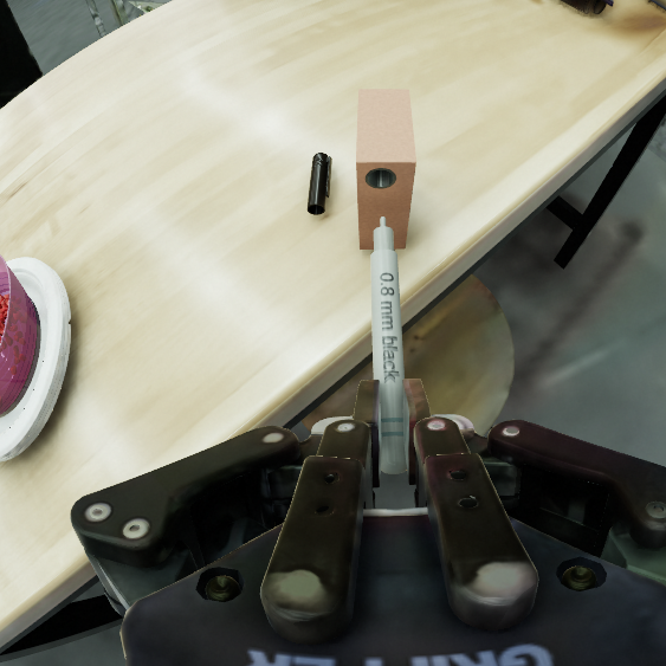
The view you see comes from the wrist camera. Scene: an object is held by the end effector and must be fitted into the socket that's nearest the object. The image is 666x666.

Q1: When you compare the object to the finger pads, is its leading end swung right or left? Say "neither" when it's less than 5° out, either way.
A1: neither
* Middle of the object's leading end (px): (382,216)
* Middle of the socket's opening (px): (380,178)
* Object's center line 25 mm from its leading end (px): (384,265)
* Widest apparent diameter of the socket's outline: 26 px
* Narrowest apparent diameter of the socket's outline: 17 px
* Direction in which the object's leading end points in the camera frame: [-0.07, -0.88, 0.47]
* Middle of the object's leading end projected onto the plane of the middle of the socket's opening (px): (381,175)
